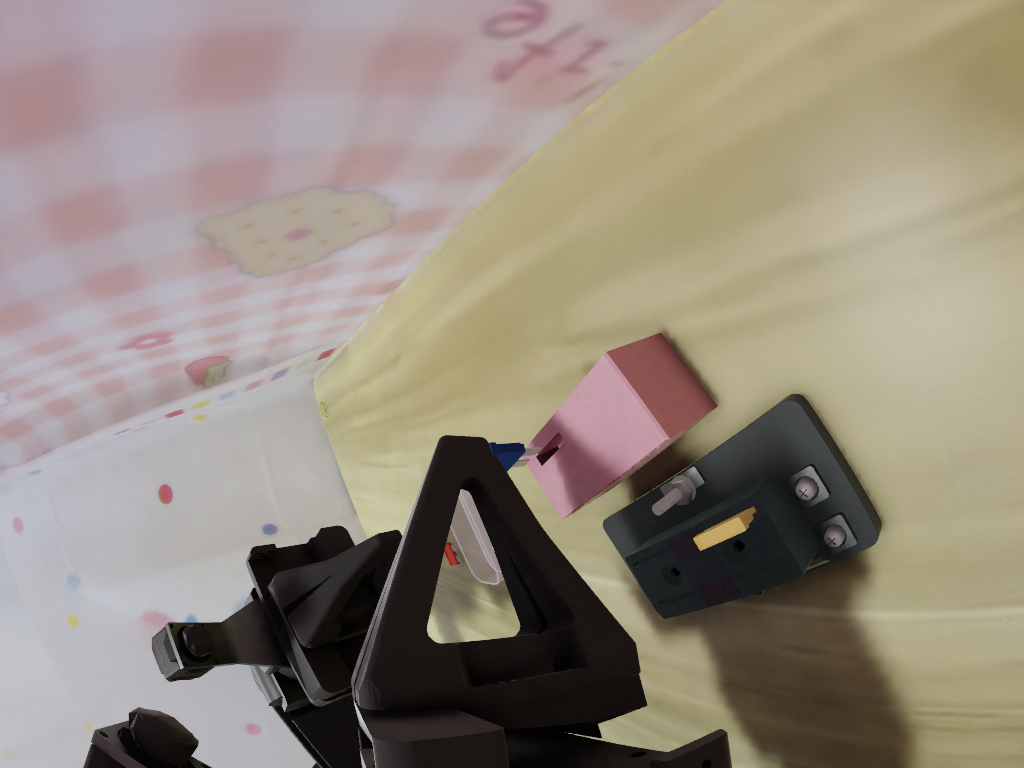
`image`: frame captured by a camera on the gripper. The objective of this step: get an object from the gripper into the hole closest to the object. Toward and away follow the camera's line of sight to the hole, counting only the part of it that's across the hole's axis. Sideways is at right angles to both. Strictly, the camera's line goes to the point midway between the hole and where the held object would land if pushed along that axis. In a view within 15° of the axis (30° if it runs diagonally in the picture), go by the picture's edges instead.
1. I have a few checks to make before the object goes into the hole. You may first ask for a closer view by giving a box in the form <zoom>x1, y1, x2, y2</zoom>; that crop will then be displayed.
<zoom>460, 390, 580, 510</zoom>
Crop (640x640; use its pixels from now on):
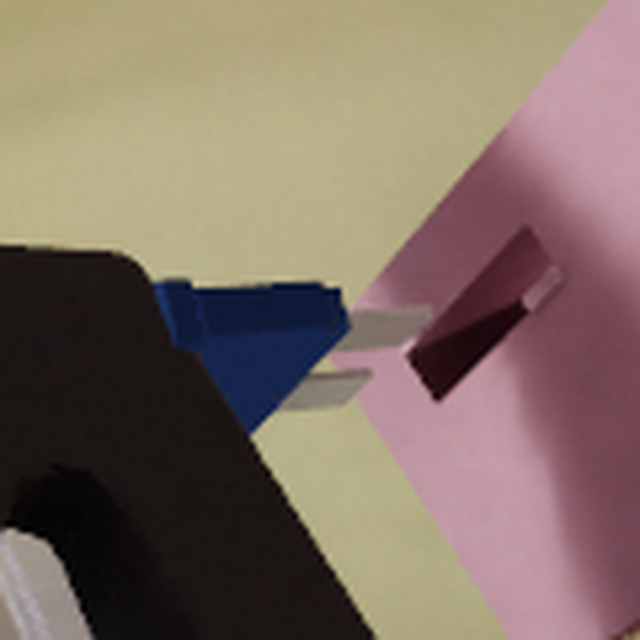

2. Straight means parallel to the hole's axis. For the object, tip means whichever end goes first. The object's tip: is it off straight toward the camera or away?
Toward, by 4°.

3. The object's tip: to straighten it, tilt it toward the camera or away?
Away, by 4°.

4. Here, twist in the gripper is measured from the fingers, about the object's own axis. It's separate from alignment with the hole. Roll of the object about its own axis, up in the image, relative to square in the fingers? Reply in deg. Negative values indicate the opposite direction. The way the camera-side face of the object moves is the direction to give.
+1

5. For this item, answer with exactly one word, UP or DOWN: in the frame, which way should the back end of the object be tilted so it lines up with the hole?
DOWN

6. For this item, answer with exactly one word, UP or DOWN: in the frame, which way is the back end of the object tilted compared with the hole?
UP

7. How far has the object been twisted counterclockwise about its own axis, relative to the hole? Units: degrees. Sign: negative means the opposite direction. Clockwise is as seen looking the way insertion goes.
-1

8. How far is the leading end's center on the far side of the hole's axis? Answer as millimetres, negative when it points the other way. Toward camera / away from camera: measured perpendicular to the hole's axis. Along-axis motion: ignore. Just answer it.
-0.5

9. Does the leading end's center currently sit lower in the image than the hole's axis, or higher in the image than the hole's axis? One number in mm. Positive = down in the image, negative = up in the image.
-0.3
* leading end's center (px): [386, 357]
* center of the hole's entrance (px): [480, 318]
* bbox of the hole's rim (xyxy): [404, 221, 563, 406]
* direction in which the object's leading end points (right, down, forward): [0.90, 0.00, 0.44]
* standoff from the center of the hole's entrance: 8.1 mm
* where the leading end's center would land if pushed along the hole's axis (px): [482, 311]
